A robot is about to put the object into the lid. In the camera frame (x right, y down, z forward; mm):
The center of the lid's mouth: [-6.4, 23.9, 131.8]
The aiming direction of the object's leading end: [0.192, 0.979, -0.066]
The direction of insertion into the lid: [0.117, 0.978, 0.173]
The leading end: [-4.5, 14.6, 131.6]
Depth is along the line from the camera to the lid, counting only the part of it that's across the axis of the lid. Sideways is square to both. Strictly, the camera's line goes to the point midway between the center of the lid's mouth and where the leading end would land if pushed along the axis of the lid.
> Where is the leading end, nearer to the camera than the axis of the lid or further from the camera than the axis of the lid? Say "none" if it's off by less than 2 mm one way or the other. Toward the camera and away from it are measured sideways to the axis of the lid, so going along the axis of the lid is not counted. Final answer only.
none

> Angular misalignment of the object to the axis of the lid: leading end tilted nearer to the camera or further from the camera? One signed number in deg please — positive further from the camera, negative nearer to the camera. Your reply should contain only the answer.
-14

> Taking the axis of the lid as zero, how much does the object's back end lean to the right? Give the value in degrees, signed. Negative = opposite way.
-3

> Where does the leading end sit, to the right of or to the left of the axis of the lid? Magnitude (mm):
Right, 3.1 mm
